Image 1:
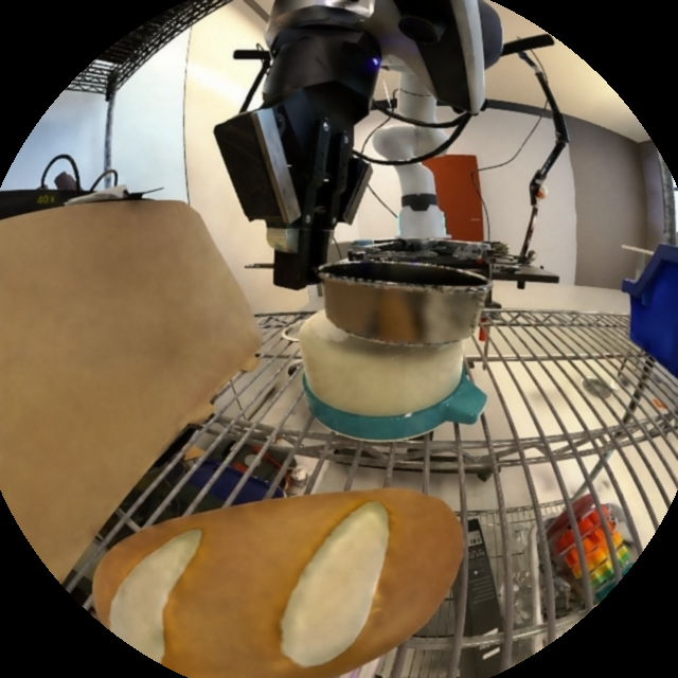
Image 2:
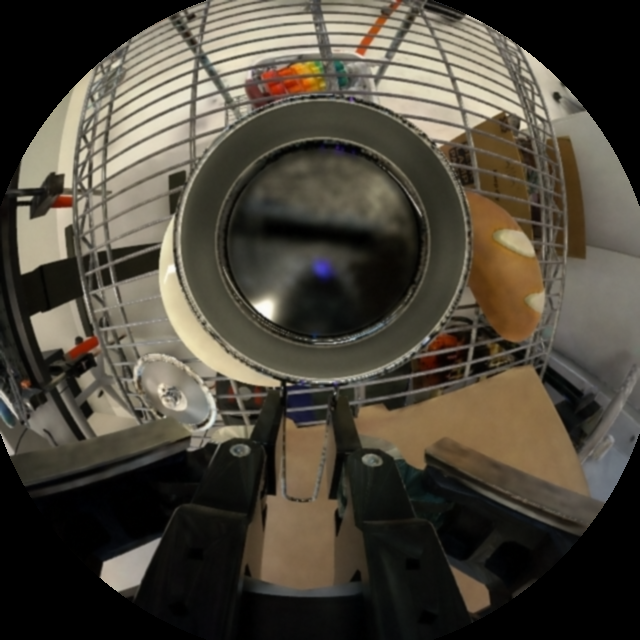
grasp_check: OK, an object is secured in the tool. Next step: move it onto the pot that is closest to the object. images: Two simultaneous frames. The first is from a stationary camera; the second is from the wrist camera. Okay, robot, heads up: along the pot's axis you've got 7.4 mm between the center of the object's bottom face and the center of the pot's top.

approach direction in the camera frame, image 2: [-0.05, -0.33, 0.94]
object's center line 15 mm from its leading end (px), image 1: [403, 292]
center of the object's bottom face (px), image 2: [323, 238]
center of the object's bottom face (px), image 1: [401, 317]

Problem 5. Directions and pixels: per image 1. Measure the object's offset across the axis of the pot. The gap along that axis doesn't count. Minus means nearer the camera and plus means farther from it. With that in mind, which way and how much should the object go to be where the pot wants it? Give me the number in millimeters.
+29.5 mm

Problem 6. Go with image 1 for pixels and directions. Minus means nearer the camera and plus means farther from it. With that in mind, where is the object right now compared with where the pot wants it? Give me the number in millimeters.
-29.5 mm
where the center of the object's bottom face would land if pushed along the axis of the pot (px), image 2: [322, 238]

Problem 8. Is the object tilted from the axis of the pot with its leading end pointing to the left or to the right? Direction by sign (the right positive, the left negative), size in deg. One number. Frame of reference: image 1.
-7

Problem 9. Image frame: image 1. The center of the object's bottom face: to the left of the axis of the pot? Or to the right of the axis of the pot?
right

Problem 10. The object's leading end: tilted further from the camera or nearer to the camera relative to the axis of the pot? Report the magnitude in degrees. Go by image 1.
1 deg nearer
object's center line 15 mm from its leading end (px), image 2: [324, 233]
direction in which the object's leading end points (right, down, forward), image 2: [-0.01, -0.23, 0.97]
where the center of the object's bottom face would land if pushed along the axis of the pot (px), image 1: [401, 329]
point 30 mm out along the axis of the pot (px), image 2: [246, 299]
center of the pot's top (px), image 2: [263, 282]
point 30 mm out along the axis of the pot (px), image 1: [377, 272]
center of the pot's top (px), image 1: [380, 314]
